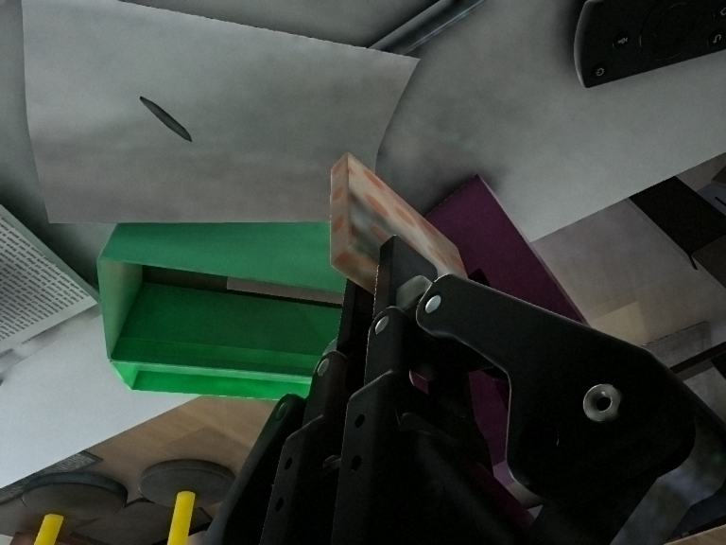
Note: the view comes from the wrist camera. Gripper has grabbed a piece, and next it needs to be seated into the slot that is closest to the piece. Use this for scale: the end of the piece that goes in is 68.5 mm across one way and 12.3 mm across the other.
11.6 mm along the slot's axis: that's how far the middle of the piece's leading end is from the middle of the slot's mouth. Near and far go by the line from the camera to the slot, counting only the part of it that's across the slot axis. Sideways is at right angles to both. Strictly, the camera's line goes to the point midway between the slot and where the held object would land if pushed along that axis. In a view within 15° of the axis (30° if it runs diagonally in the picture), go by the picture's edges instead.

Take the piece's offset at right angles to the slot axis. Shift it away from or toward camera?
Toward
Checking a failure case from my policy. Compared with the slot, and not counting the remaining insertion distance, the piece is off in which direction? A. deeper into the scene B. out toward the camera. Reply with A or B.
A
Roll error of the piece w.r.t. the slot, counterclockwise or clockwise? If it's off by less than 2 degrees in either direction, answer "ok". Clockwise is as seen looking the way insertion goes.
clockwise
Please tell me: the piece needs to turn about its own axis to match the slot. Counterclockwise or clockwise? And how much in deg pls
counterclockwise, 3.1 degrees
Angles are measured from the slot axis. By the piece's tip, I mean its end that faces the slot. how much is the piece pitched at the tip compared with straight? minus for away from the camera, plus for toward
+5.5°
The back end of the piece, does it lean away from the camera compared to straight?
Yes
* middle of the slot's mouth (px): [492, 330]
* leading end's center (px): [463, 299]
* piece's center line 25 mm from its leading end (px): [425, 272]
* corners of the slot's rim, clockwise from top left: [452, 287], [480, 266], [546, 391], [507, 413]
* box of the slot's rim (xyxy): [452, 266, 546, 413]
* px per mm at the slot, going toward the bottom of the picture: 2.3
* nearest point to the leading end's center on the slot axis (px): [477, 319]
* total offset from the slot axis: 14.1 mm
